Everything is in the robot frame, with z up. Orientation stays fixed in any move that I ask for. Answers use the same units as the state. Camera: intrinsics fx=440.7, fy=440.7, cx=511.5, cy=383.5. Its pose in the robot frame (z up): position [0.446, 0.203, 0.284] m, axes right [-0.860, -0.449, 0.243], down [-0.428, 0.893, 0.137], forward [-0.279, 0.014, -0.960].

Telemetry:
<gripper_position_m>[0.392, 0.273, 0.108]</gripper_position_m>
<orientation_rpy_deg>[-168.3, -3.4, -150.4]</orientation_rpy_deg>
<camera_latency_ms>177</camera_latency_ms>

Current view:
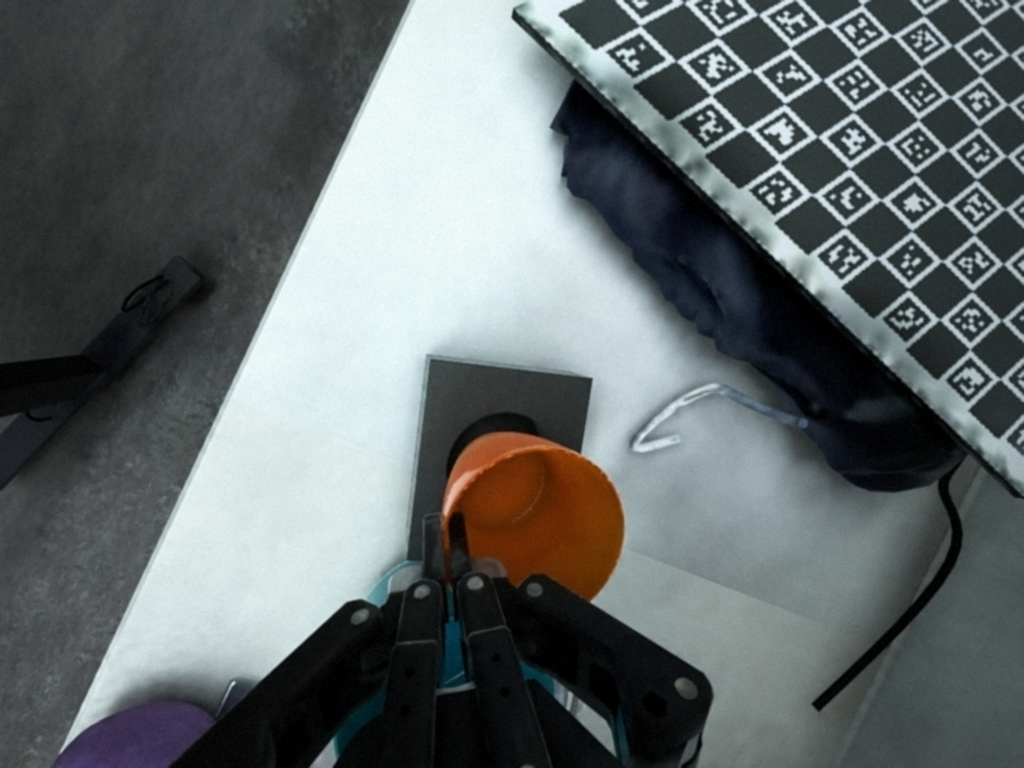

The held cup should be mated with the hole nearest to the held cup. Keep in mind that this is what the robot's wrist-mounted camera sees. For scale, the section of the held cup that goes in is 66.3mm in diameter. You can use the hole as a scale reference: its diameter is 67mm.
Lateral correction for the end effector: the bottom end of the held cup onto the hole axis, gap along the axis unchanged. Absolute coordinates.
[0.389, 0.269, 0.108]
